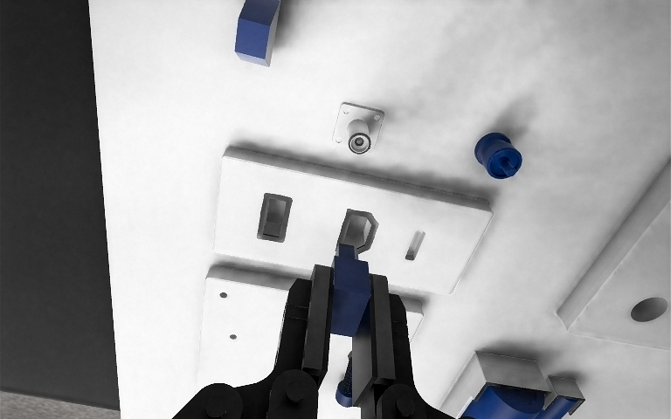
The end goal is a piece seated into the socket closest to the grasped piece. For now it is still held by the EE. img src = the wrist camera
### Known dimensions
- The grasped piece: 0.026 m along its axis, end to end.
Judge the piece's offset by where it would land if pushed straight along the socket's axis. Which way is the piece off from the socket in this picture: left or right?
left
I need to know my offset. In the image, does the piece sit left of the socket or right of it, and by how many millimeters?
Left of it, 6 mm
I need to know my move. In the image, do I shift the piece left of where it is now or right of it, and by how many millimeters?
Right of it, 6 mm
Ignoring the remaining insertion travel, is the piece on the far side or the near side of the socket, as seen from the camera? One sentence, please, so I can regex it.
It is on the near side.
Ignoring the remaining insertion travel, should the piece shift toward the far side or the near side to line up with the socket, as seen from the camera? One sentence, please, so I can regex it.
It should shift toward the far side.
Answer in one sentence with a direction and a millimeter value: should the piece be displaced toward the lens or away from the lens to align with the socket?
It should be displaced 6 mm away from the lens.
